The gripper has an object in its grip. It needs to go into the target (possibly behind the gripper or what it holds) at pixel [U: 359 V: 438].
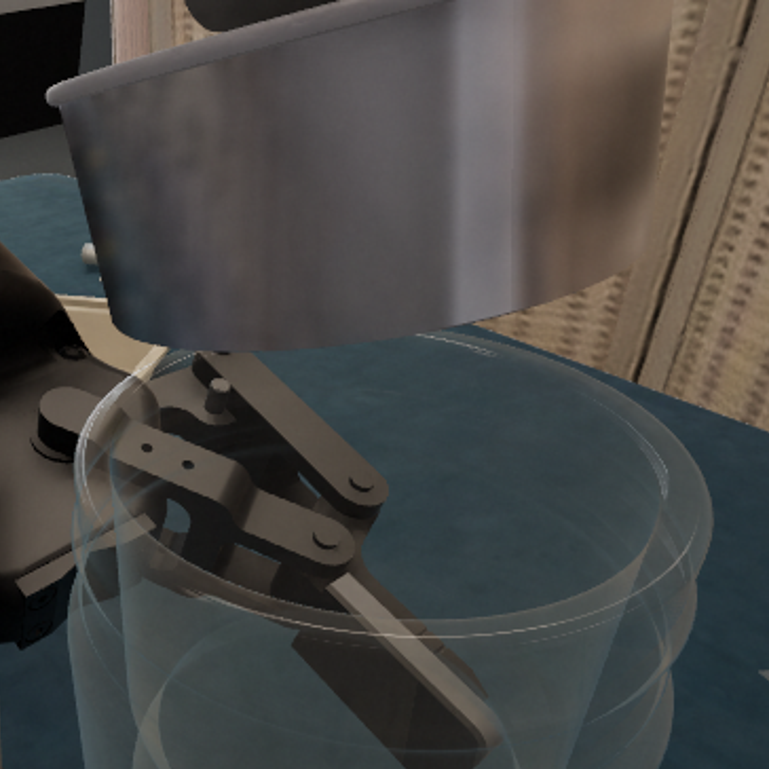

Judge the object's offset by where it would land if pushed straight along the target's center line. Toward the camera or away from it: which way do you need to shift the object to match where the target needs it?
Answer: Toward
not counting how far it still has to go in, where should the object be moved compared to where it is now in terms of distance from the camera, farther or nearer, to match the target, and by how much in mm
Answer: nearer, 1.5 mm
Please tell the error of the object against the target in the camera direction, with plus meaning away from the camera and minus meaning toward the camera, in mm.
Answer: +1.5 mm
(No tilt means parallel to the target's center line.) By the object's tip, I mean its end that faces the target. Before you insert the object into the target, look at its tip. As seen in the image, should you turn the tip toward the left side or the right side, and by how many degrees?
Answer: The left side, 9 degrees
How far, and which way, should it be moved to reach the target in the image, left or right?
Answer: 2.4 mm right
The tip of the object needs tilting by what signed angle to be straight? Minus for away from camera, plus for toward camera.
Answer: -6°
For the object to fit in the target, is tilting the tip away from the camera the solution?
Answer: Yes
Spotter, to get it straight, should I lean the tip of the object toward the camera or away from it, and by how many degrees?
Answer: Away from the camera, 6°
